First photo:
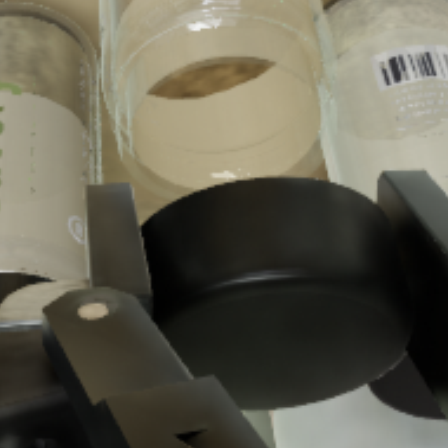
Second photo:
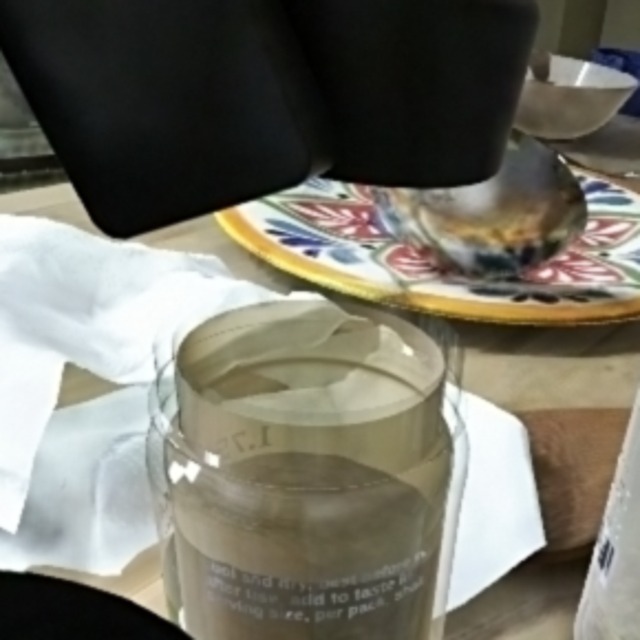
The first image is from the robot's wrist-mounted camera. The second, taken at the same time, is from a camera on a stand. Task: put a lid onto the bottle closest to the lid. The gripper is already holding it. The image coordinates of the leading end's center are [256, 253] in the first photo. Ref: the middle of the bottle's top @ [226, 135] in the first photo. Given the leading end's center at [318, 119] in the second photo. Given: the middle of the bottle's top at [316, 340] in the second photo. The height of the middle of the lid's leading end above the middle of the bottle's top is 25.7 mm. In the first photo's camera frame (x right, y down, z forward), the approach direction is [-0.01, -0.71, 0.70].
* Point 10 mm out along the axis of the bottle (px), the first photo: [233, 180]
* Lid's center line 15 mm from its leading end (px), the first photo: [270, 342]
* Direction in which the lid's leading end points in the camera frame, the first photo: [-0.03, -0.78, 0.62]
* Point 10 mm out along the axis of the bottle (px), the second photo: [316, 263]
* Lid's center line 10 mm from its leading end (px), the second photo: [329, 17]
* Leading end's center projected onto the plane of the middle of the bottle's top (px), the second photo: [316, 333]
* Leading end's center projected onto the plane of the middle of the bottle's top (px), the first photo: [237, 133]
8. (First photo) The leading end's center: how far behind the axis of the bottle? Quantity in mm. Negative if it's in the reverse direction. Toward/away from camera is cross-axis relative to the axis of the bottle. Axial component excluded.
-0.3
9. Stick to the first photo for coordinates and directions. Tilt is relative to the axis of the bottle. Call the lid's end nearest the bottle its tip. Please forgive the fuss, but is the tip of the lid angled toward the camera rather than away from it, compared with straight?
Yes
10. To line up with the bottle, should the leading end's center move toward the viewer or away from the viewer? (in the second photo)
Toward
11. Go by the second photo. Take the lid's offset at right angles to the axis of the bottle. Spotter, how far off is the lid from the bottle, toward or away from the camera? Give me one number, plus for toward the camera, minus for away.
-1.9 mm
